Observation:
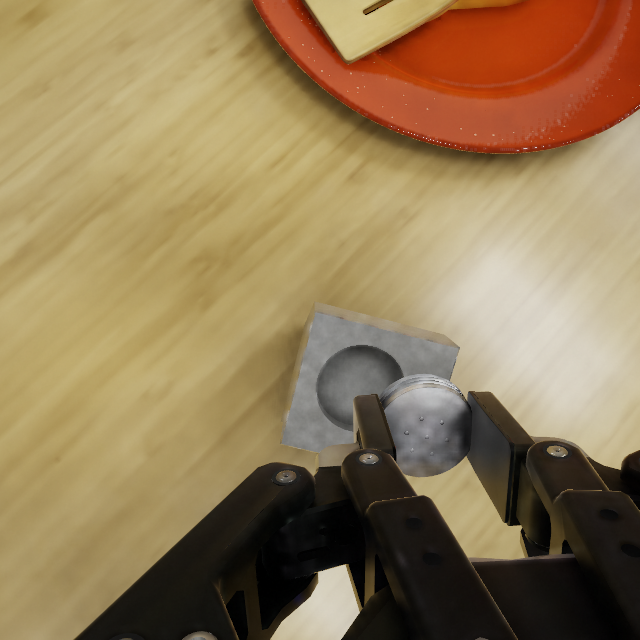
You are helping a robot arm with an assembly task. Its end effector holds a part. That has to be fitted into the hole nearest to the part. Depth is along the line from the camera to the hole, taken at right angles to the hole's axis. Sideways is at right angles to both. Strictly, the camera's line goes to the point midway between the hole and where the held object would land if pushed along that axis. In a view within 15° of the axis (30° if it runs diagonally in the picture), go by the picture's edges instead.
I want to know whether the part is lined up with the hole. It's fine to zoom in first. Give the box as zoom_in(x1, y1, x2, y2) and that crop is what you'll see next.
zoom_in(260, 270, 520, 530)
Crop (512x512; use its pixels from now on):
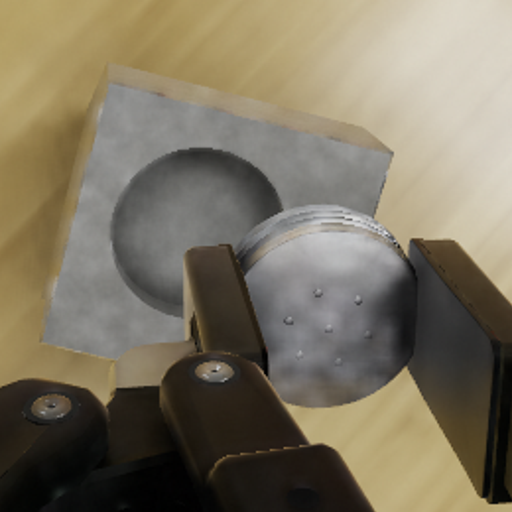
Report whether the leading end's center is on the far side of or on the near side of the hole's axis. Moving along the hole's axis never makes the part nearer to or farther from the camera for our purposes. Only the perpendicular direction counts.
Far side
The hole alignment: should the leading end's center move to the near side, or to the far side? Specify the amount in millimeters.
Near side, 6 mm
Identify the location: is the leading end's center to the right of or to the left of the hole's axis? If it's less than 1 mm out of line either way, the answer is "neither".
Right
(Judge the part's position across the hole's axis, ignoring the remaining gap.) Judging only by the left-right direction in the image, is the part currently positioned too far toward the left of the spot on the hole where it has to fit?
No
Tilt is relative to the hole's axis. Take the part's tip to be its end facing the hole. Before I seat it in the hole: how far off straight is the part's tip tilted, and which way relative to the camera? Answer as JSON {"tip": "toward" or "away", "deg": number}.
{"tip": "toward", "deg": 8}
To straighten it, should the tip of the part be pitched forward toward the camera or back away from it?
The tip should be pitched back away from the camera.
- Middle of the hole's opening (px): [198, 234]
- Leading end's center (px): [314, 294]
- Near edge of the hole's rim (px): [163, 154]
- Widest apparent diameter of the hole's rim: 177 px
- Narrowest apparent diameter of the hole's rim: 170 px
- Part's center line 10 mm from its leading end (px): [328, 326]
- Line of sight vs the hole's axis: 17°
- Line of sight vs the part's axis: 30°
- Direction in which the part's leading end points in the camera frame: [-0.03, -0.30, 0.95]
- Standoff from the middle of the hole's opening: 31 mm
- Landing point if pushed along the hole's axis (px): [282, 236]
